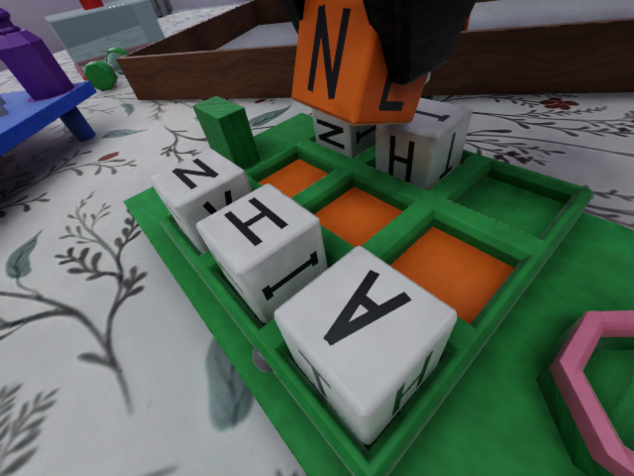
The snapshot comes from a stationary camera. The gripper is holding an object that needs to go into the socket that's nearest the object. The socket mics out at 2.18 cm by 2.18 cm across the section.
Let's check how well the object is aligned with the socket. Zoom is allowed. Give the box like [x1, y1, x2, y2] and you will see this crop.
[190, 0, 560, 370]
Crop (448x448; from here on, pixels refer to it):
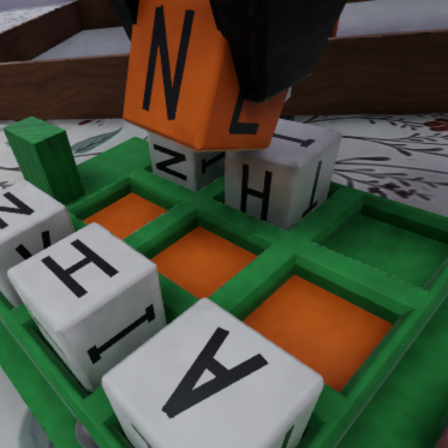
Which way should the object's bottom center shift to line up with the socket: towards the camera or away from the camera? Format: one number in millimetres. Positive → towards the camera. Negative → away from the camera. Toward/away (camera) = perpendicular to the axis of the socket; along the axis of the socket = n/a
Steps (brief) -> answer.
Bottom at (195, 136), socket at (199, 247)
Gap along the axis ≈ 26.3 mm
Pushed straight in, it lands at (200, 247)
Its miss has a component of 0.3 px away from the camera
Scale that way ≈ 2.73 px/mm
Offset = 0.3 / 2.73 = 0.1 mm
Answer: 0.1
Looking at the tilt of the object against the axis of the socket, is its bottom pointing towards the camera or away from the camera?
Towards
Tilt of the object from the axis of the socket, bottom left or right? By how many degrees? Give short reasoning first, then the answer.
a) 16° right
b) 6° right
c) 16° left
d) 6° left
Bottom at (195, 136)
10 mm back along its center line: (209, 72)
If it were straight, that would be at (192, 74)
The difference has a component of 17.4 px right
At about 6.18 px/mm, that's 17.4 / 6.18 = 2.8 mm
Its back end leans asin(2.8 / 10) = 16° that way, so its bottom points left
Answer: c
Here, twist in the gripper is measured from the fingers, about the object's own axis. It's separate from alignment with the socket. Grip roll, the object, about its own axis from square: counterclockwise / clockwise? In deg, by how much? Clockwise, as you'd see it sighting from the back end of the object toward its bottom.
Clockwise, 1°
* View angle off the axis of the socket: 50°
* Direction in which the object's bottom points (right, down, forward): [-0.17, 0.81, 0.56]
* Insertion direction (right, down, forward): [0.13, 0.69, 0.71]
